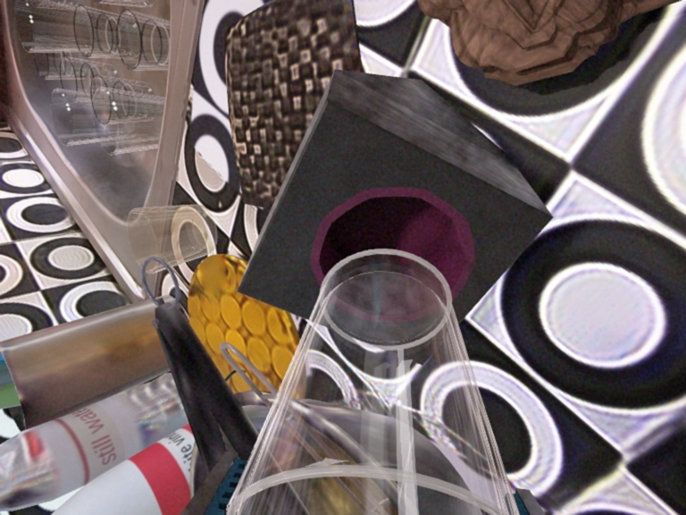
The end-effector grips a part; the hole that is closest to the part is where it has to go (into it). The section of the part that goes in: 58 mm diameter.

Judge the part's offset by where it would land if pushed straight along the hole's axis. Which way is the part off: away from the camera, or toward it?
away
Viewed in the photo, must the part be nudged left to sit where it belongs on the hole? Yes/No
No
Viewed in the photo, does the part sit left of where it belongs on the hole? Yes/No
Yes
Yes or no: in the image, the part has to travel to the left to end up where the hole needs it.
No
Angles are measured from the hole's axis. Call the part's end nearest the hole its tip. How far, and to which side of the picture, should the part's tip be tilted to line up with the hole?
4° to the left
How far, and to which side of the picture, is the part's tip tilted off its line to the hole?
4° to the right
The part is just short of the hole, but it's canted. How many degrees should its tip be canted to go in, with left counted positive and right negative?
+4°
